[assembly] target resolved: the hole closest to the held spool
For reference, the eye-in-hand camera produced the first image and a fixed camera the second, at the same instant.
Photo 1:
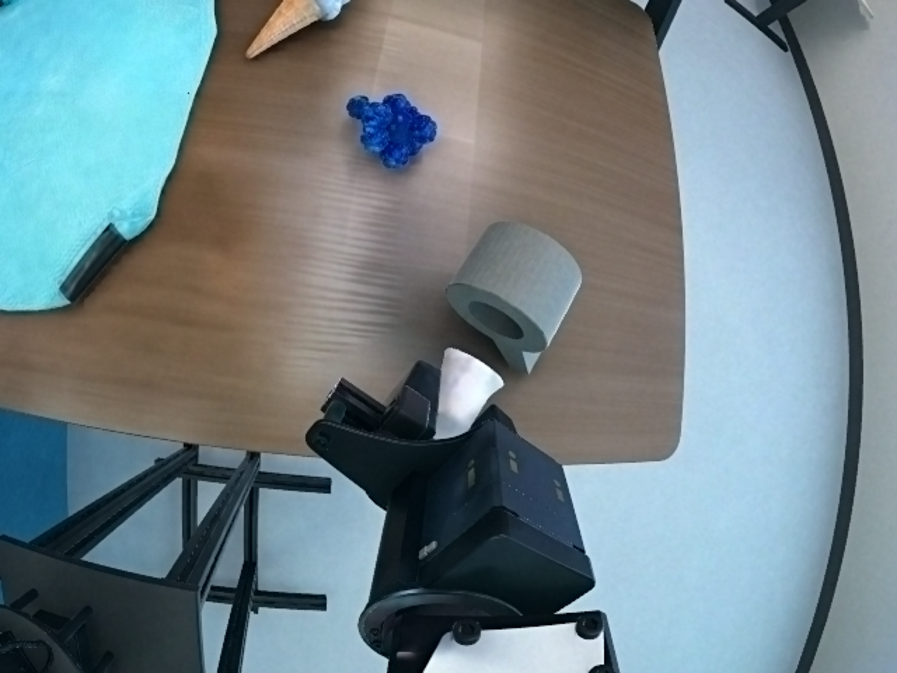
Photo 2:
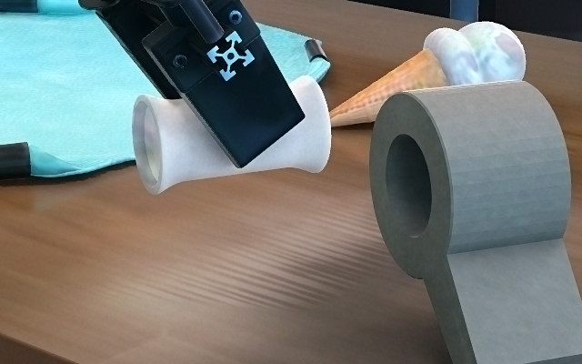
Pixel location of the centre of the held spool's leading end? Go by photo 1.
[474, 366]
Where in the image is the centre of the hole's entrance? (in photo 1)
[495, 320]
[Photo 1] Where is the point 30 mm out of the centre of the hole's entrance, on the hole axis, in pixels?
[464, 370]
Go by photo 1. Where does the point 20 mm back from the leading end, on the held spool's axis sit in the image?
[450, 405]
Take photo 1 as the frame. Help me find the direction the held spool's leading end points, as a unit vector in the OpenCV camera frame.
[0.53, -0.82, 0.24]
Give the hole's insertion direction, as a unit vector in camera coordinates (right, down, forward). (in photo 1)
[0.52, -0.82, 0.25]
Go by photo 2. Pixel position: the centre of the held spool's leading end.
[312, 123]
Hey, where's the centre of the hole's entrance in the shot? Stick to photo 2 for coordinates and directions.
[408, 185]
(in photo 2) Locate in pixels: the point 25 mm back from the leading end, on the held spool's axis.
[234, 133]
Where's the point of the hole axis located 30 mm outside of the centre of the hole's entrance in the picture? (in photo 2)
[318, 196]
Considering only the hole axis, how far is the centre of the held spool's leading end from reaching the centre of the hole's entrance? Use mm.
31 mm
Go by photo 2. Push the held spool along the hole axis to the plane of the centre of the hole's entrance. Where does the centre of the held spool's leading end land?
[404, 113]
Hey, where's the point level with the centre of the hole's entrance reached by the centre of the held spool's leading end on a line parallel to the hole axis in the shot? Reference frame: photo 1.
[508, 309]
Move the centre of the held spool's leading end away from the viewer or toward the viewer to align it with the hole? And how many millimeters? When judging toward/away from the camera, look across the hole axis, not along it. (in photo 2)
Away, 4 mm
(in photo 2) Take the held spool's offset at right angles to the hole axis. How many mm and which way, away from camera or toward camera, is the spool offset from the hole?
4 mm toward the camera.
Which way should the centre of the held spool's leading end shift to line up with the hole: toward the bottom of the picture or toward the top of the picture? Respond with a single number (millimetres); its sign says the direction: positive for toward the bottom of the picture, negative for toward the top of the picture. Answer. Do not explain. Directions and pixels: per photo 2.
22
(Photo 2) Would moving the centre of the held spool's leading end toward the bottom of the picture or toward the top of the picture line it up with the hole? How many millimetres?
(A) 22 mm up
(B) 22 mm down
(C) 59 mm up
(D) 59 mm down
B
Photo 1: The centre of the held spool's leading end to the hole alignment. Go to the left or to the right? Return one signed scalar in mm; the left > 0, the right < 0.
3
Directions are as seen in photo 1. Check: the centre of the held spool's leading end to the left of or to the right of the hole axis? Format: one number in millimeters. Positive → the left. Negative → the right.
-3
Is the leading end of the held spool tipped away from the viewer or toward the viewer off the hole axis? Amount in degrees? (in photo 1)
Toward, 1°
